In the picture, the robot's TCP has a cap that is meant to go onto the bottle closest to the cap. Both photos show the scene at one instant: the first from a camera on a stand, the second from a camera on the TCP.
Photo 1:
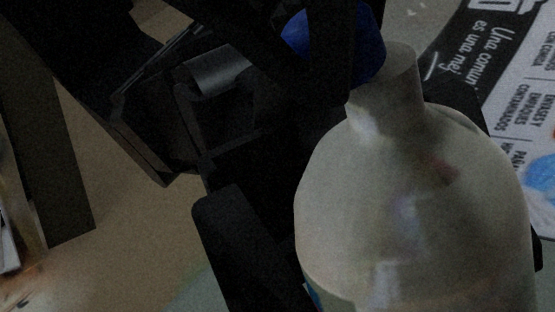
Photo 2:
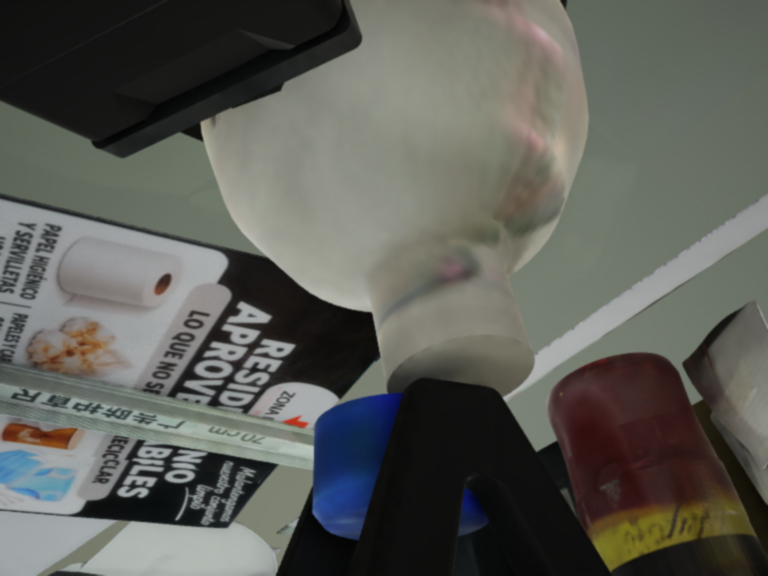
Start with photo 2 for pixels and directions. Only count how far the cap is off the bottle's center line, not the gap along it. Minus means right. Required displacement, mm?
-11 mm
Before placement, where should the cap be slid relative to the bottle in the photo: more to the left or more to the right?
It should be slid more to the right.
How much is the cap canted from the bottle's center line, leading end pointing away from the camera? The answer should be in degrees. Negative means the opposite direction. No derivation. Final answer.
-5
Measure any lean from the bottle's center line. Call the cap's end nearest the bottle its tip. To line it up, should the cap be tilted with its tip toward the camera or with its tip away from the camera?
Tilt it 5° with its tip away from the camera.
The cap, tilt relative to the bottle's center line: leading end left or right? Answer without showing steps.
right
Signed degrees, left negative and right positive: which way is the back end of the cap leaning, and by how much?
-9°
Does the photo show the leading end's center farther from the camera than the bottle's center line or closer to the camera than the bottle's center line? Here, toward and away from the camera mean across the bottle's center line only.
farther
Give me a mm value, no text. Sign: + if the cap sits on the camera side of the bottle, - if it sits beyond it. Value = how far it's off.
-4
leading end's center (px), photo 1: (339, 64)
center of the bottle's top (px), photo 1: (375, 61)
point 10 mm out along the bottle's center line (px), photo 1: (369, 32)
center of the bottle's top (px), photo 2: (461, 377)
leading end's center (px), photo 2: (402, 427)
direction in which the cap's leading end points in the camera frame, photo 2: [-0.03, -0.85, 0.52]
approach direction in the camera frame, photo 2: [-0.16, -0.79, 0.60]
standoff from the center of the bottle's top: 4 mm
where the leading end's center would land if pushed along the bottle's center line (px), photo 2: (397, 403)
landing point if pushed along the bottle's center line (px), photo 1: (342, 77)
